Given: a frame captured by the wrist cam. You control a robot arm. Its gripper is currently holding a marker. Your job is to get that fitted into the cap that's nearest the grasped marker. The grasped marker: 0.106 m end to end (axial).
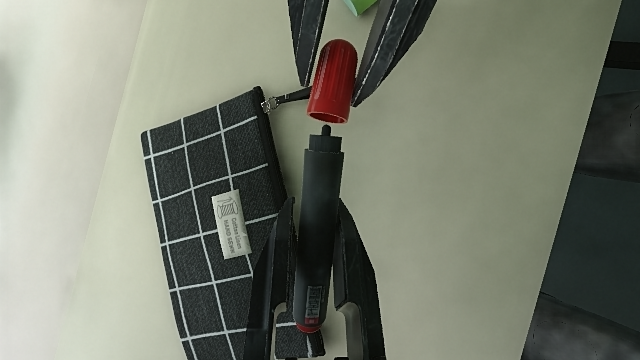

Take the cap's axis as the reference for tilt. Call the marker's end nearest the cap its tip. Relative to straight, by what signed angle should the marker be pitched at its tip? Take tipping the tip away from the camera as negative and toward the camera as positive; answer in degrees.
-10.1°
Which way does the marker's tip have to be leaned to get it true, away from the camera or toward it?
Away
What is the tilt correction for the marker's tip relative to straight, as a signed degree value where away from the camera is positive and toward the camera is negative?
+10.1°
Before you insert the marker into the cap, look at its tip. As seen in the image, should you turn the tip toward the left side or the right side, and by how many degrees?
The right side, 6.0 degrees
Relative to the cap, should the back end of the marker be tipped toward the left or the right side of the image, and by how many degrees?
Toward the left side, 6.0 degrees
